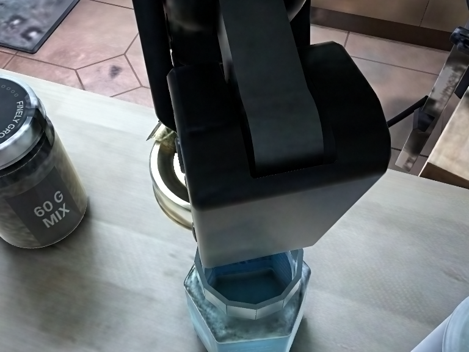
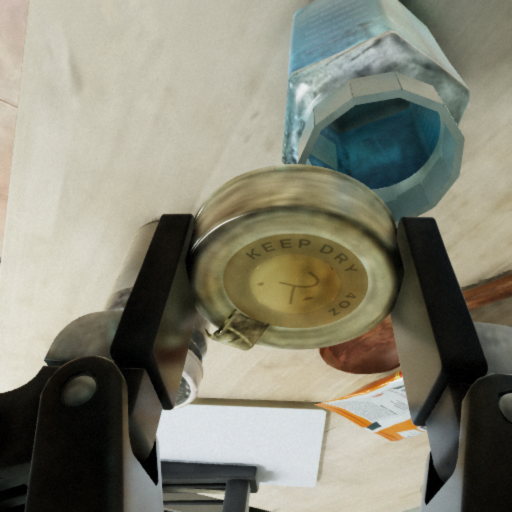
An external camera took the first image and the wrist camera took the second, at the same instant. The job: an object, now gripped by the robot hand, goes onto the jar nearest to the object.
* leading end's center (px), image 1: (218, 176)
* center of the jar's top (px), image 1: (249, 256)
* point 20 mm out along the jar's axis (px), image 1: (250, 231)
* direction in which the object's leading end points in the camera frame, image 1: [0.02, 0.56, 0.83]
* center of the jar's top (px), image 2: (378, 169)
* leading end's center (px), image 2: (291, 250)
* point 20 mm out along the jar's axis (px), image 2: (390, 216)
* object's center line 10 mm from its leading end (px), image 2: (291, 281)
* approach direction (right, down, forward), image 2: [0.08, -0.69, 0.72]
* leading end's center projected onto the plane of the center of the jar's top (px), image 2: (293, 191)
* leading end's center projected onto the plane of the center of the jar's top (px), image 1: (220, 210)
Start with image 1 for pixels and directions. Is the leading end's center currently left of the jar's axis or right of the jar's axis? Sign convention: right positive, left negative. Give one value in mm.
-11.6
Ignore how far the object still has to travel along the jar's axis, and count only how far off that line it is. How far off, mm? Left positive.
11.6 mm
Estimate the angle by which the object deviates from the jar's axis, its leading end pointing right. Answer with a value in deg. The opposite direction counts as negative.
+1
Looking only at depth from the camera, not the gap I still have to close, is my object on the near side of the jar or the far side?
It's on the far side.
